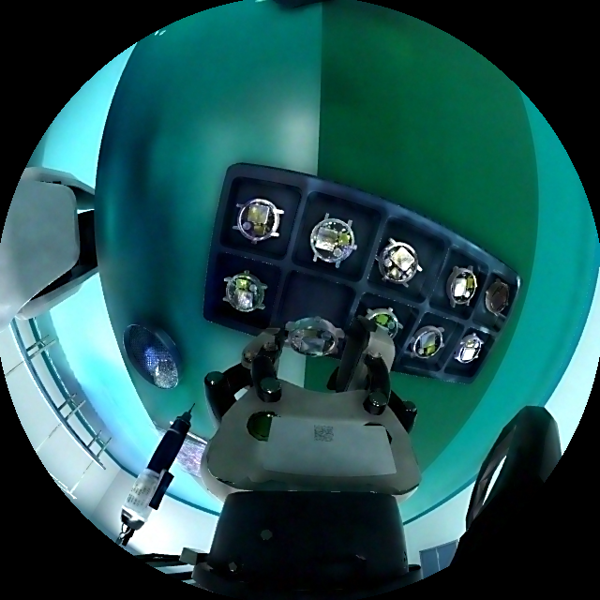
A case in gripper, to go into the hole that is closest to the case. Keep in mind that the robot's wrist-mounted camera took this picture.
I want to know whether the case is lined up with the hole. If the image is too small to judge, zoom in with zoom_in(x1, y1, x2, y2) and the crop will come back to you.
zoom_in(210, 210, 390, 390)
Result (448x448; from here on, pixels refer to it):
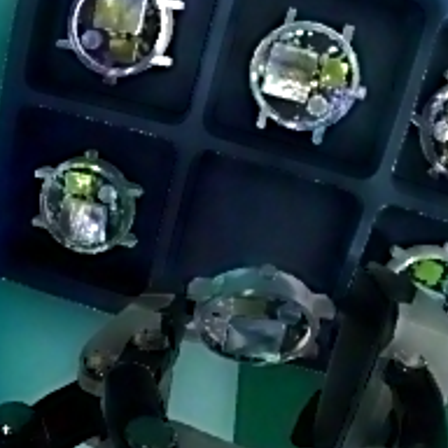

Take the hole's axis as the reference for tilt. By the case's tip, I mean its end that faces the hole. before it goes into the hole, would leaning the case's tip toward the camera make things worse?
yes

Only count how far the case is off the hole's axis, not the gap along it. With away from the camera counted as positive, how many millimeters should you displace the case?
-4.0 mm

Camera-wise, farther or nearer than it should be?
Farther
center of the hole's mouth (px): [257, 253]
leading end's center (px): [257, 306]
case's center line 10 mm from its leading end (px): [255, 332]
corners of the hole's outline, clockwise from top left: [195, 146], [368, 196], [310, 346], [156, 303]
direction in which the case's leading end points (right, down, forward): [0.09, -0.64, 0.76]
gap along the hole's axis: 32.1 mm
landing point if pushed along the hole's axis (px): [260, 264]
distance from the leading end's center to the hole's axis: 4.2 mm
